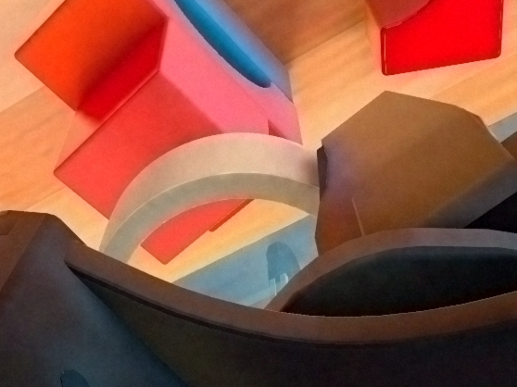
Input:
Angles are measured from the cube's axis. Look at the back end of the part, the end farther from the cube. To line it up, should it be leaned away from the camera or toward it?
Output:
Away
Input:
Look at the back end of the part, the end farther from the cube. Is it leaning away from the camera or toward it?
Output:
Toward it
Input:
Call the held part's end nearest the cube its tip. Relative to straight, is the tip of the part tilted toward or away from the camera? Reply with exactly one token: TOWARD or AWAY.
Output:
AWAY
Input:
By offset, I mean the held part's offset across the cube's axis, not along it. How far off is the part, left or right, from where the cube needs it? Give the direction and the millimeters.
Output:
13.7 mm right
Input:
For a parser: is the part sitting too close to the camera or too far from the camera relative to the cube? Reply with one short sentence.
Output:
It is too close to the camera.
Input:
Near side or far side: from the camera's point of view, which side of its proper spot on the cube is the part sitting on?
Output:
Near side
